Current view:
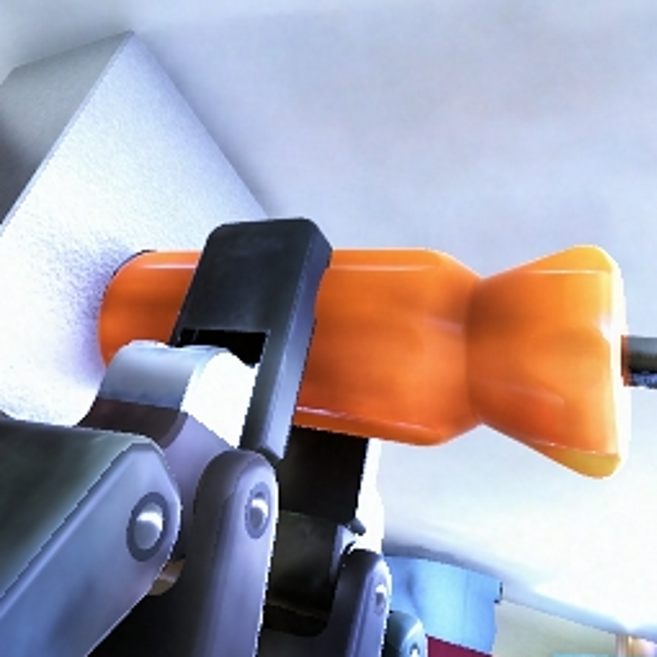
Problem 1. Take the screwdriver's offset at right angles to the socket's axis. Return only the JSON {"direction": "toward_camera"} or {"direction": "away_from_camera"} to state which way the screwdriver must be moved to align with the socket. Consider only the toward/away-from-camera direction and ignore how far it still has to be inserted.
{"direction": "away_from_camera"}
